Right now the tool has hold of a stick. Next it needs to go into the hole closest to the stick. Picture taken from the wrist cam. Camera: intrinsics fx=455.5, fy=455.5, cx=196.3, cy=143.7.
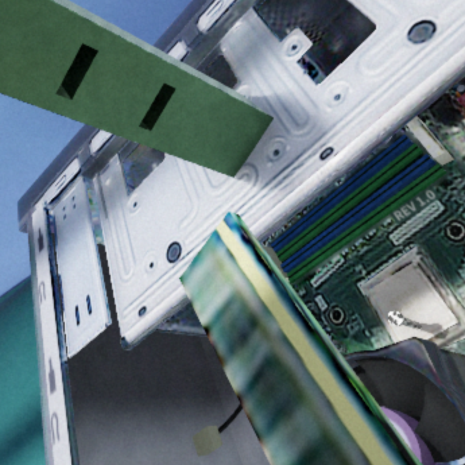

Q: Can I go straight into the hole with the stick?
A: No. Tilt the stick's rear end 4° right, pivoting on its leading end. Shift the stick 2 mm right and 4 mm down in the image. Then push it straight in.
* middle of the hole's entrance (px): [77, 72]
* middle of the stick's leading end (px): [208, 246]
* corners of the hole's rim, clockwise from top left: [82, 43], [98, 50], [71, 100], [55, 93]
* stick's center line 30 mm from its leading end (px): [297, 392]
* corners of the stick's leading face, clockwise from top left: [228, 211], [238, 214], [188, 279], [178, 277]
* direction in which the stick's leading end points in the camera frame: [-0.40, -0.52, 0.76]
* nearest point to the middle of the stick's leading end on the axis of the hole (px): [216, 257]
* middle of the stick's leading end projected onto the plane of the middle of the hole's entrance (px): [69, 63]
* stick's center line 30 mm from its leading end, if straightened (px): [311, 382]
